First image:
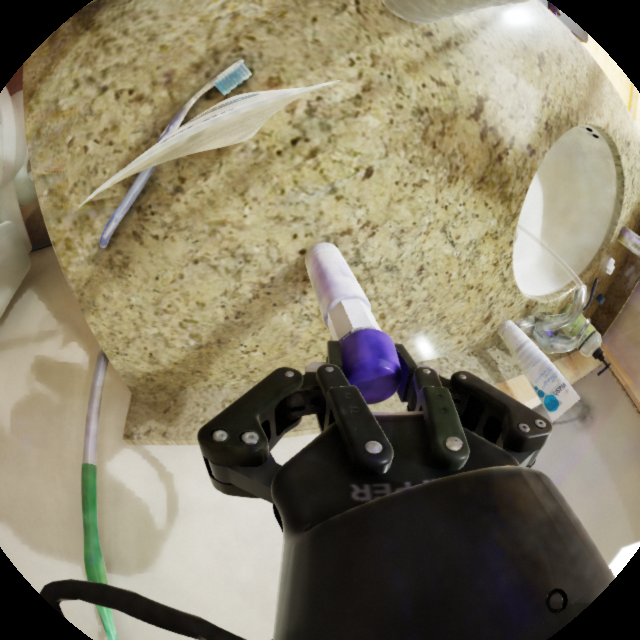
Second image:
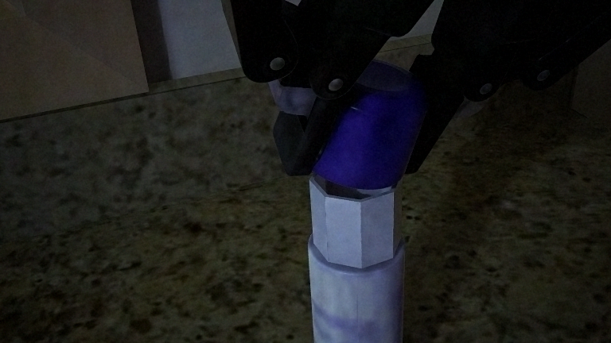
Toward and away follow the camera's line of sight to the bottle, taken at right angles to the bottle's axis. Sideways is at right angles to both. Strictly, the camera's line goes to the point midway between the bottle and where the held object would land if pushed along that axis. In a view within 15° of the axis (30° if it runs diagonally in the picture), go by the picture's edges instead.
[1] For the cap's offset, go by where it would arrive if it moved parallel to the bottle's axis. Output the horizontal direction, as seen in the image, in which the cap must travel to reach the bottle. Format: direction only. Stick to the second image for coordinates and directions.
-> right
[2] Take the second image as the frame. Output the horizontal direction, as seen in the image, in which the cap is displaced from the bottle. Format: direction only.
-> left
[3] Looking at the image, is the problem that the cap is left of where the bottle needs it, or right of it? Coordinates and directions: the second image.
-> It's left of it.
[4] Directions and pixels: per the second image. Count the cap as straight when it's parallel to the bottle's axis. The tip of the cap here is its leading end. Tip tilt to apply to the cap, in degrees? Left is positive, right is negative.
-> -14°
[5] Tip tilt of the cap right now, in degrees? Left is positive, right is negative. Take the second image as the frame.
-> +14°
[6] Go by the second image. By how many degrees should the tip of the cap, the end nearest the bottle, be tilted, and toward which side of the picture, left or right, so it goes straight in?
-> 14° to the right
